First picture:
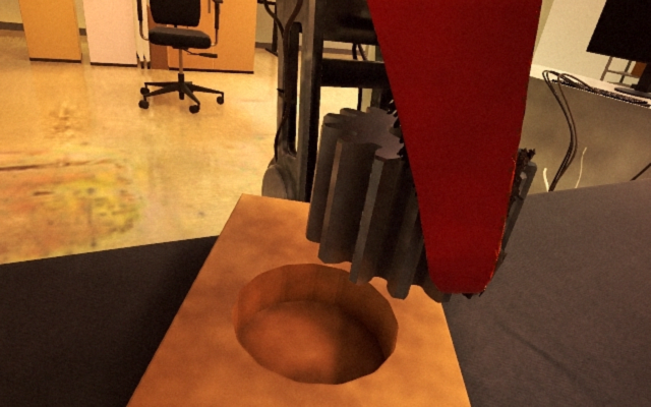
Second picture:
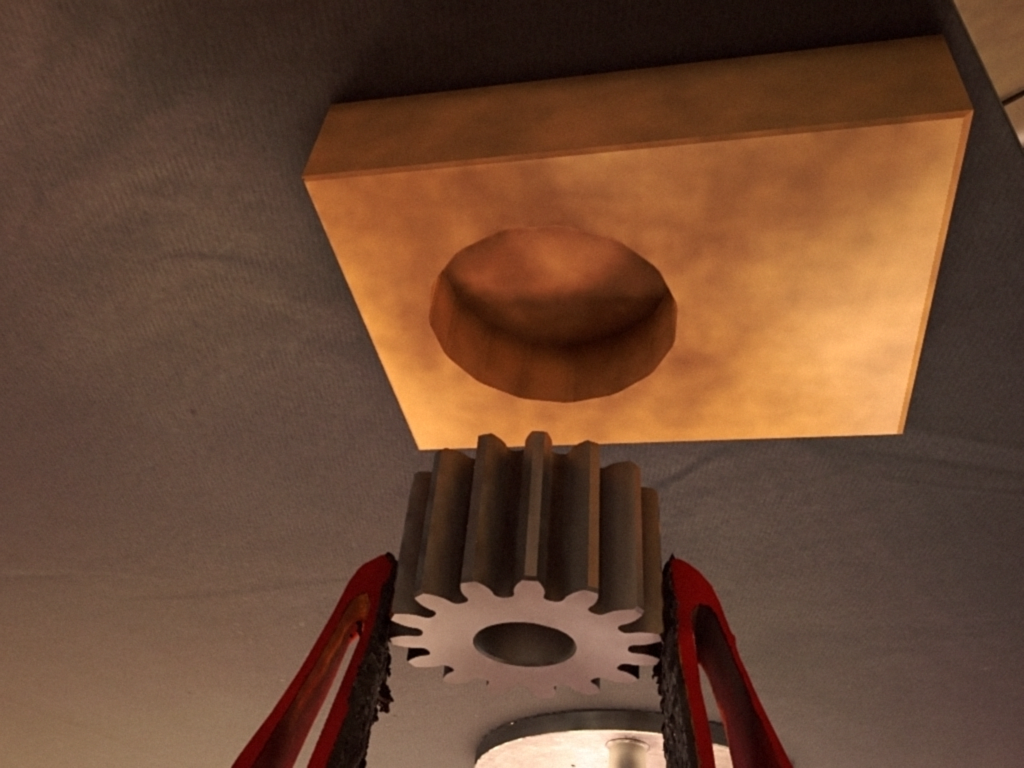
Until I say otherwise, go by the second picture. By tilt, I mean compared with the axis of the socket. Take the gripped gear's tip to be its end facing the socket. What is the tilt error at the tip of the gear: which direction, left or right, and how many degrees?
Left, 2°

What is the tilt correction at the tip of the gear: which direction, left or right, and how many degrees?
Right, 2°

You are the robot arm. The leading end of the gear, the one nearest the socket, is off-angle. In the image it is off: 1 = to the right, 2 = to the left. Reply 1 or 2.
2

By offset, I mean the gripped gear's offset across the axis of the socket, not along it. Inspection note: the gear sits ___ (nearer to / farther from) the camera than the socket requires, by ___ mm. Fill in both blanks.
Farther from, 16 mm
